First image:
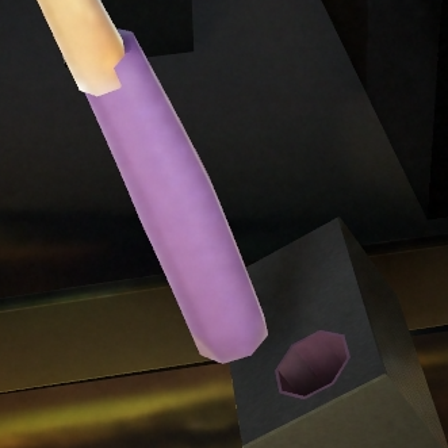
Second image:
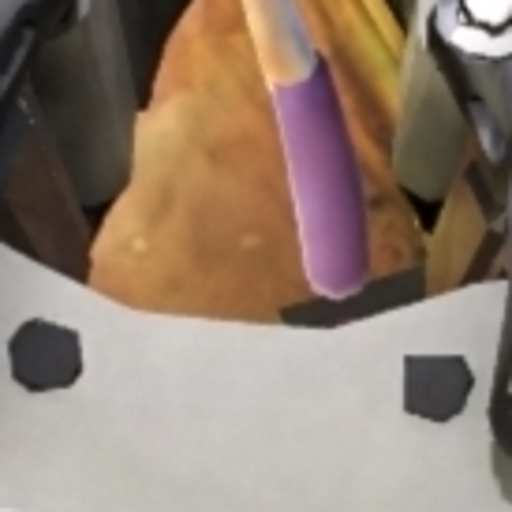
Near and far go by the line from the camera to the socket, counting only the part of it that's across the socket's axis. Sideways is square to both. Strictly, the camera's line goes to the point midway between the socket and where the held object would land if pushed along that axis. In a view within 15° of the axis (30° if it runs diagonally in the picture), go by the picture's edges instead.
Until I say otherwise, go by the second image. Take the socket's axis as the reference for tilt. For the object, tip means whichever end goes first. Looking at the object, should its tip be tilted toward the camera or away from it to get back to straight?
toward

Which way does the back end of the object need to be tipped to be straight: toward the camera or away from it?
The back end needs to be tipped away from the camera.

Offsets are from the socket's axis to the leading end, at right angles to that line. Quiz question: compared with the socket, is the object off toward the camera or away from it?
Away from it
